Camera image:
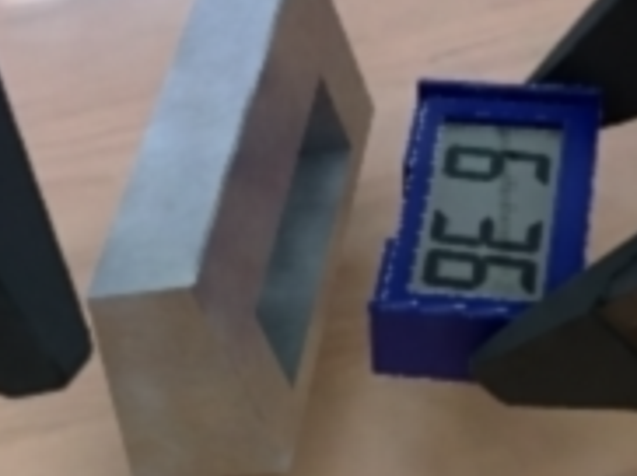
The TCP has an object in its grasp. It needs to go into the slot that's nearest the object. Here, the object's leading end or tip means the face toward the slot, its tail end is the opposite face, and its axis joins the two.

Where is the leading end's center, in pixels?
(394, 219)
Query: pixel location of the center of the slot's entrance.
(307, 224)
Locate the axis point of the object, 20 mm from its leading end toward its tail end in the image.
(507, 227)
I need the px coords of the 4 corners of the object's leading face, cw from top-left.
(417, 75), (418, 145), (370, 377), (366, 307)
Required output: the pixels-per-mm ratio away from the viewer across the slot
1.9
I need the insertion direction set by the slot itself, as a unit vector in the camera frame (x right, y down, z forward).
[-0.92, 0.10, 0.37]
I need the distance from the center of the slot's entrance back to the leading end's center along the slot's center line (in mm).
16.0
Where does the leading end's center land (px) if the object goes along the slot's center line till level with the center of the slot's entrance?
(311, 230)
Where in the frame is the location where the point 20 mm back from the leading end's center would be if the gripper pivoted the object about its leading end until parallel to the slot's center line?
(503, 205)
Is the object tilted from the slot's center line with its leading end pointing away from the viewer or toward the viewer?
toward
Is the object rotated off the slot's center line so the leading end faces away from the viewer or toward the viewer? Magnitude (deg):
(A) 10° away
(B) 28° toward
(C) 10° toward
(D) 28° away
C
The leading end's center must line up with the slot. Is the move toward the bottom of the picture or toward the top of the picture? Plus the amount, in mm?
1.0 mm up
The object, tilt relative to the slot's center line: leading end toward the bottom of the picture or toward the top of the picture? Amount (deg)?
11° up
